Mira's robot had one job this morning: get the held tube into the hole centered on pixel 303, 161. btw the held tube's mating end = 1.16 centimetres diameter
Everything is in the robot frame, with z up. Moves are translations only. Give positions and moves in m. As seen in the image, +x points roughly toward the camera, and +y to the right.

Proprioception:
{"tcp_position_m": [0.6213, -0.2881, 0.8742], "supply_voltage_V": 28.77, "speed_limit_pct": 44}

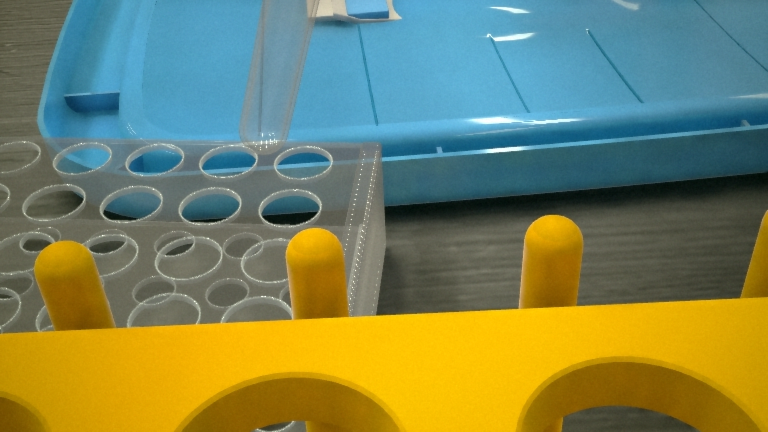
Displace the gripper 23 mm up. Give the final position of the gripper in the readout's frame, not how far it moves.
[0.6213, -0.2881, 0.8972]

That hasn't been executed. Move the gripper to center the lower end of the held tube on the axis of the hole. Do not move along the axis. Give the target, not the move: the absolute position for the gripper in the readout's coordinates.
[0.6189, -0.2781, 0.8742]
